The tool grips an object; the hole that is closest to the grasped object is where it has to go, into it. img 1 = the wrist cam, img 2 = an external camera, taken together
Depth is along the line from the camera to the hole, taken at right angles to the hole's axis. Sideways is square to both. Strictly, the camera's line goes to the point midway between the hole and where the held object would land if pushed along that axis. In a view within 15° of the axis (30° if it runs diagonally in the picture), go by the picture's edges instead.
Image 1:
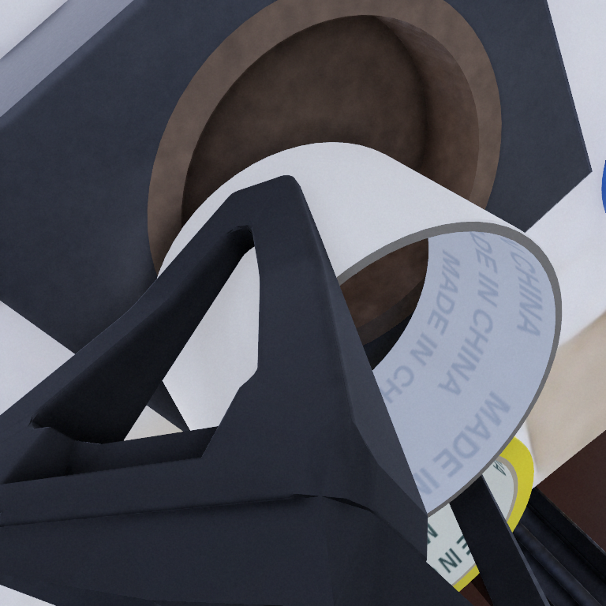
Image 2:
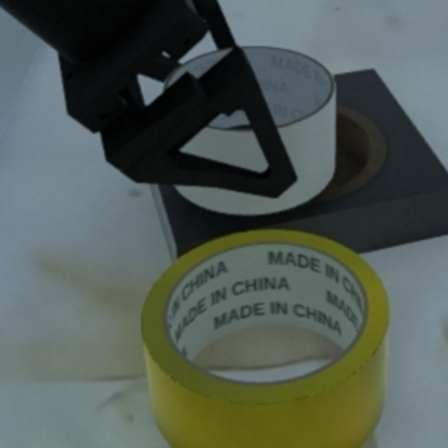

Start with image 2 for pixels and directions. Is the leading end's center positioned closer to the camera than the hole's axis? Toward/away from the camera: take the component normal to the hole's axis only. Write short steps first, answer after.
Image 2: leading end at (253,165), hole at (291,147)
Image 1: leading end at (305,299), hole at (344,197)
Let g be the gap along the axis, d the offset away from image 2's camera, and s the offset to the right in image 2
s ≈ -19.3 mm
In image 2 it looks -8.3 mm out along the axis: 0.82 g + 0.57 d + 0.01 s = -8.3
In image 1 it looks 6.9 mm out along the axis: 0.64 g - 0.67 d + 0.39 s = 6.9
Solving: g = 3.1 mm, d = -18.6 mm
Answer: yes
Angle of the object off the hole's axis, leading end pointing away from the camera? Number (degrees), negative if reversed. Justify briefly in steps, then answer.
Leading end at (253,165)
20 mm back along its center line: (251,131)
If it were straight, that would be at (251,131)
The difference has a component of 0.3 px farther from the camera
At about 1.14 px/mm, that's 0.3 / 1.14 = 0.3 mm
Its tail end leans asin(0.3 / 20) = 1° that way, so its leading end points closer to the camera
Answer: -1
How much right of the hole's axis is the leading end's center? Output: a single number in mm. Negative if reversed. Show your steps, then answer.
Leading end at (253,165), hole at (291,147)
Gap along the axis ≈ 3.0 mm
Pushed straight in, it lands at (253,170)
Its miss has a component of 38.4 px left
Scale that way ≈ 1.99 px/mm
Offset = 38.4 / 1.99 = 19.3 mm
Answer: -19.3
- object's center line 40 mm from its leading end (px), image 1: (397,390)
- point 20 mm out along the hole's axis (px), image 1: (391,231)
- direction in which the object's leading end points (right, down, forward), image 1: [-0.47, -0.48, 0.74]
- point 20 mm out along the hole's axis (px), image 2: (290,114)
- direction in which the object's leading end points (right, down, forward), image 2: [-0.03, 0.85, 0.52]
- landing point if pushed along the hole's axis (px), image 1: (299,293)
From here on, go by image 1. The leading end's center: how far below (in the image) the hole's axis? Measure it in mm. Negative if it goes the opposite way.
+25.1
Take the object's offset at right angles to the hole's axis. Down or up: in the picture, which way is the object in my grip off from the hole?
down
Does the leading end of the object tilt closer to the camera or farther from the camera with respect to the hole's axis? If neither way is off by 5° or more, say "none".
none
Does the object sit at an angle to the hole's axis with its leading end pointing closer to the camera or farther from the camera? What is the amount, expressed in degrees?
farther, 1°
